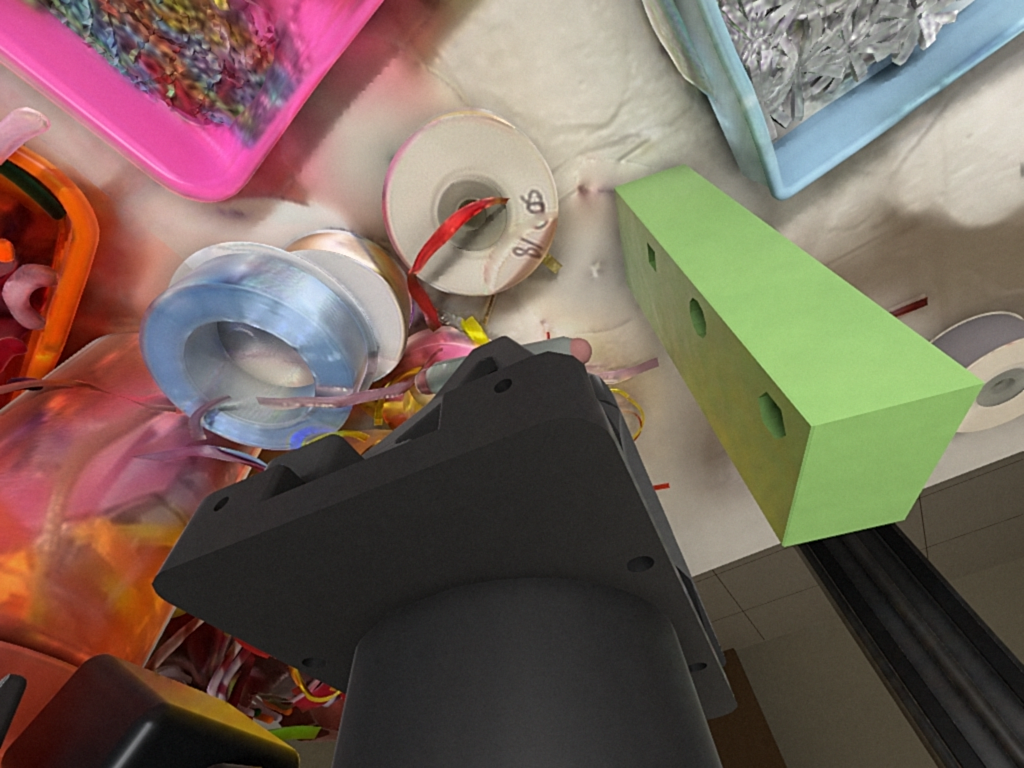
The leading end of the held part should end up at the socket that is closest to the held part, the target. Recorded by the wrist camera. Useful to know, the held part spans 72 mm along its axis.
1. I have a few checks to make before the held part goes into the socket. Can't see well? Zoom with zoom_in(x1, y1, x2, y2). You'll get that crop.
zoom_in(500, 240, 730, 470)
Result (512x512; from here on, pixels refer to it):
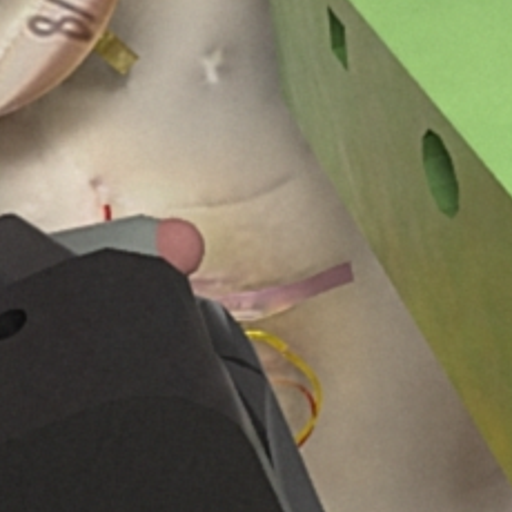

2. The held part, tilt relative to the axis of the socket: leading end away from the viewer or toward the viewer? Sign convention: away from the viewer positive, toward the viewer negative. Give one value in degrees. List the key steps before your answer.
If it were straight, the held part would be seen about 86° from end-on
It's seen about 107° from end-on
Its tail end leans 107 - 86 = 21° away from the viewer, so its leading end points toward the viewer
So: -21

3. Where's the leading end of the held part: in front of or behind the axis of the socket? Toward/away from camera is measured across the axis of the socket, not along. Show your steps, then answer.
Leading end at [202, 243], socket at [439, 174]
Gap along the axis ≈ 32.8 mm
Pushed straight in, it lands at [431, 177]
Its miss has a component of 9.0 px away from the viewer
Scale that way ≈ 2.32 px/mm
Offset = 9.0 / 2.32 = 3.9 mm
So: Behind

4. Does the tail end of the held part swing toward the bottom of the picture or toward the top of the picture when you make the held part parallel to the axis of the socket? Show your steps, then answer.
Leading end at [202, 243]
10 mm back along its center line: [137, 256]
If it were straight, that would be at [134, 262]
The difference has a component of 5.8 px toward the top of the picture
At about 6.83 px/mm, that's 5.8 / 6.83 = 0.8 mm
Its tail end leans asin(0.8 / 10) = 5° that way, so its leading end points toward the bottom of the picture
So: Down
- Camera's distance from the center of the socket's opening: 14.6 cm
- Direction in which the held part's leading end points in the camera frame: [0.87, -0.15, -0.47]
